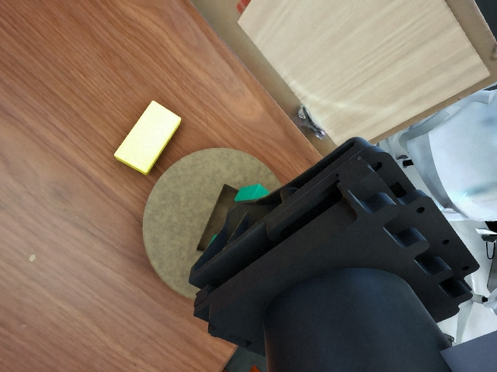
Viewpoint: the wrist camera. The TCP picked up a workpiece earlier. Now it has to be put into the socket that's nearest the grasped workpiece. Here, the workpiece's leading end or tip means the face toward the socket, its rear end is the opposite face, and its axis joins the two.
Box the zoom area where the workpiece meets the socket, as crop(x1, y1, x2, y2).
crop(130, 140, 300, 310)
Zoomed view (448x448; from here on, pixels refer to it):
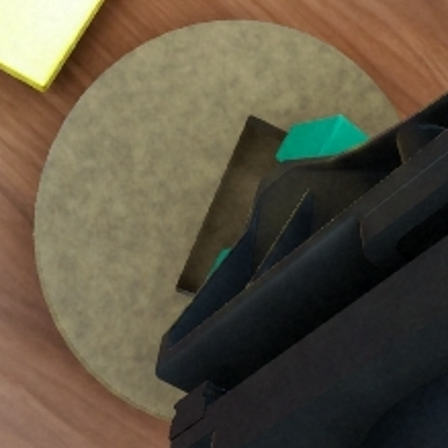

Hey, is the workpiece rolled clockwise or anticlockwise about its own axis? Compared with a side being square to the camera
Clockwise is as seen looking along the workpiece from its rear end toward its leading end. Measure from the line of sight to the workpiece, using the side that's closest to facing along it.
Clockwise

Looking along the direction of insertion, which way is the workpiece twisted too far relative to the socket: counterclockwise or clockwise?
clockwise

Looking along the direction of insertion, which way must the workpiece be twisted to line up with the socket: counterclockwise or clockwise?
counterclockwise

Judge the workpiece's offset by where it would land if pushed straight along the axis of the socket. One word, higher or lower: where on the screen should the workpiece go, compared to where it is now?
higher

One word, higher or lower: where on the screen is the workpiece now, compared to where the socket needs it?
lower

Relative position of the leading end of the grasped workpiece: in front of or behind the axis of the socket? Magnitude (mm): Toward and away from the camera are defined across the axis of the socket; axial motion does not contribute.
Behind, 6 mm

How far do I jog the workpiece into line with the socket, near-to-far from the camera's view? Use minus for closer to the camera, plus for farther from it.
-6 mm

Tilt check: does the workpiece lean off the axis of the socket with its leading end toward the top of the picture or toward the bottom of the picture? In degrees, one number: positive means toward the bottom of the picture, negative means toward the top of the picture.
2

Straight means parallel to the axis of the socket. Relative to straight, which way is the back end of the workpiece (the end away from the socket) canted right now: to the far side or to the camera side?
Far side

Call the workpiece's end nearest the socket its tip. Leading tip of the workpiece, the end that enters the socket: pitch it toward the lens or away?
Away

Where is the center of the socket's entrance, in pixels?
(255, 216)

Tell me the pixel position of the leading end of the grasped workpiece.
(283, 224)

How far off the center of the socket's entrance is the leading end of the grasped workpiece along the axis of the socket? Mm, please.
11 mm

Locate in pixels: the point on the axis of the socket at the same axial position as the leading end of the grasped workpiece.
(265, 218)
